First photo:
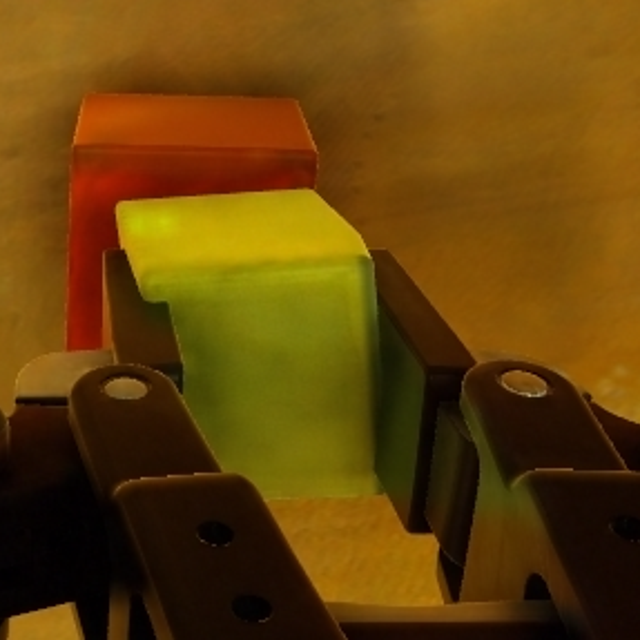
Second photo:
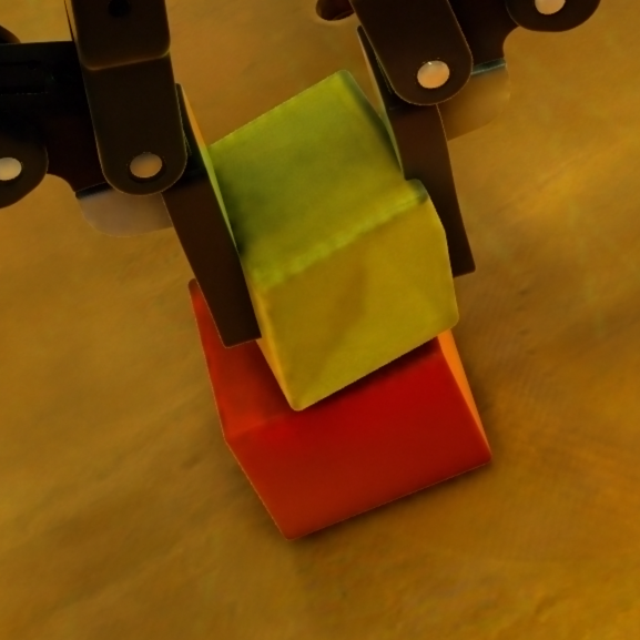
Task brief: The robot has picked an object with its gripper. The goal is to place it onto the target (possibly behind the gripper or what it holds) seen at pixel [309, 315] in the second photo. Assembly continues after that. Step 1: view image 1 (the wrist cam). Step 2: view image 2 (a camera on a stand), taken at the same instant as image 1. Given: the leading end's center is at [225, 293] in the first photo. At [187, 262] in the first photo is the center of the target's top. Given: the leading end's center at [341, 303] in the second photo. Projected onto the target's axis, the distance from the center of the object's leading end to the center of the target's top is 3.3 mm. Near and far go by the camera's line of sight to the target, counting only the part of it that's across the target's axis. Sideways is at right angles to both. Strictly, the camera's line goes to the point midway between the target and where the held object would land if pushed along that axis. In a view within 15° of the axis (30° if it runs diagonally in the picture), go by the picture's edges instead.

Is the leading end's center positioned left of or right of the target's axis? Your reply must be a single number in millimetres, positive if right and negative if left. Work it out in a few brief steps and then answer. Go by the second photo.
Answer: Leading end at [341, 303], target at [309, 315]
Gap along the axis ≈ 3.3 mm
Pushed straight on, it lands at [347, 317]
Its miss has a component of 33.3 px right
Scale that way ≈ 6.3 px/mm
Offset = 33.3 / 6.3 = 5.3 mm
So: 5.3

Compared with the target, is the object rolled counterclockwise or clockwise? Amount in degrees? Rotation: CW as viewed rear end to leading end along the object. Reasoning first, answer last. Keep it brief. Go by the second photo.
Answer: Across its leading end, its midline runs from [259, 347] to [423, 260]
Matched to the target, that would run from [255, 338] to [427, 269]
So it's rolled about 9° counterclockwise
So: 9° counterclockwise

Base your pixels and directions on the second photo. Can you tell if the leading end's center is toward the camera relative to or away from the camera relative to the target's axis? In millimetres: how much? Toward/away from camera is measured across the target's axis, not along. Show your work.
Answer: The second photo: leading end at [341, 303], target at [309, 315]
The first photo: leading end at [225, 293], target at [187, 262]
Let g be the gap along the axis, d the offset away from the second photo's camera, and s the offset to the right in the second photo
s ≈ 5.3 mm
In the second photo it looks -0.6 mm out along the axis: 0.7 g + 0.72 d - 0.01 s = -0.6
In the first photo it looks 5.2 mm out along the axis: 0.42 g - 0.91 d + 0.03 s = 5.2
Solving: g = 3.3 mm, d = -4.0 mm
So: 4.0 mm toward

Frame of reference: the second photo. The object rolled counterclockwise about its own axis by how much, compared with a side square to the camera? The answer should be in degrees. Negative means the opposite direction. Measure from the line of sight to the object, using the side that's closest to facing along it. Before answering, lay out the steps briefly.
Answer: Across its leading end, its midline runs from [259, 347] to [423, 260]
Square to the camera, that would run from [257, 344] to [425, 263]
So it's rolled about 3° counterclockwise
So: 3

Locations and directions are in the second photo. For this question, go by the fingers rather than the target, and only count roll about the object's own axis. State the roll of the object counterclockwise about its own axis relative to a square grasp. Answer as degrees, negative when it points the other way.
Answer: 9
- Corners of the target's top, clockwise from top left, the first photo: [67, 144], [321, 151], [301, 374], [64, 364]
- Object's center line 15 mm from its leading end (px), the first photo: [233, 339]
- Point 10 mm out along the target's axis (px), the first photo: [190, 291]
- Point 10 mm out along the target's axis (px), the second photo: [290, 275]
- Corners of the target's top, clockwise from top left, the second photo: [180, 279], [391, 195], [447, 354], [223, 442]
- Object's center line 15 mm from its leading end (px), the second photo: [311, 241]
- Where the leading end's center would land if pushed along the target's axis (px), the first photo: [223, 284]

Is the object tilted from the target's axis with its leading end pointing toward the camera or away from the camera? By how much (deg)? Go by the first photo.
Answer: 1° away
